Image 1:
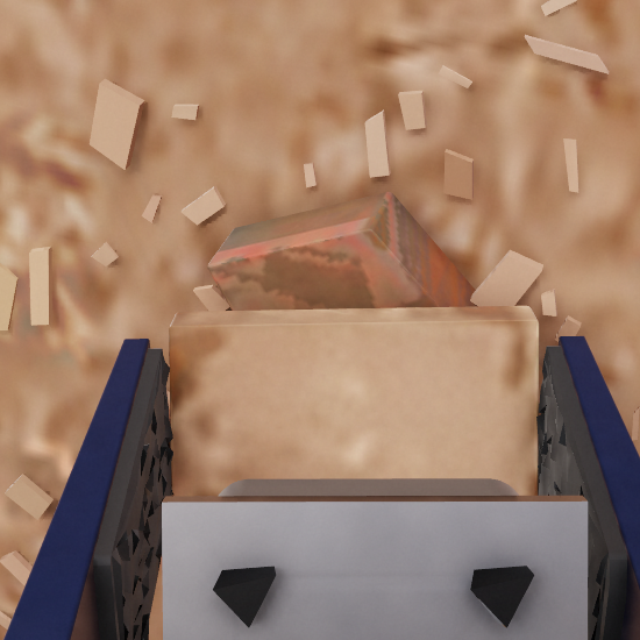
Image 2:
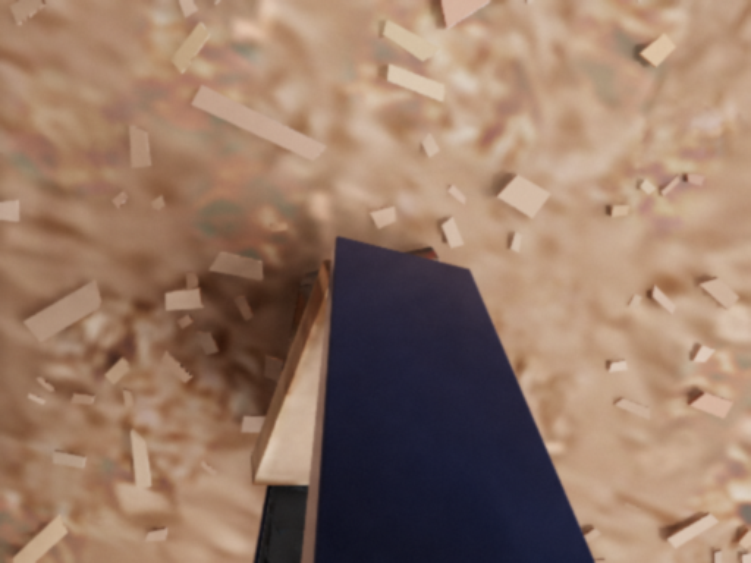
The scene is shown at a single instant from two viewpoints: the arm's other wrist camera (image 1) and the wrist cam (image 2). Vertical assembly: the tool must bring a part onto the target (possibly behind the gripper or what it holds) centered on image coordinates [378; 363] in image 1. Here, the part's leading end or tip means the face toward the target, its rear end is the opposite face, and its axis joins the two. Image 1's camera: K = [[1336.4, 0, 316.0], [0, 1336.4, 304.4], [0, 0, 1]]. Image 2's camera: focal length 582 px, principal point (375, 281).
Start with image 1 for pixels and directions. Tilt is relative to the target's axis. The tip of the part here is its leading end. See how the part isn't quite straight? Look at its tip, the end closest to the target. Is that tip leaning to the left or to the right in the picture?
Left

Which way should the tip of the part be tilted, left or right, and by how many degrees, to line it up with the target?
Right, 8 degrees

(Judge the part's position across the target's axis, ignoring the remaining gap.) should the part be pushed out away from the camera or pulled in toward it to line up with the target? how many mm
pulled in toward the camera, 0.7 mm

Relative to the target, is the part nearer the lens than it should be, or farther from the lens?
Farther

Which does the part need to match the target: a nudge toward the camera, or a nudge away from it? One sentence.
It needs a nudge toward the camera.

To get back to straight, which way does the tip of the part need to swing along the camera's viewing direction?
Toward the camera

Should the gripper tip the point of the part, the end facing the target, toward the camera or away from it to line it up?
Toward the camera
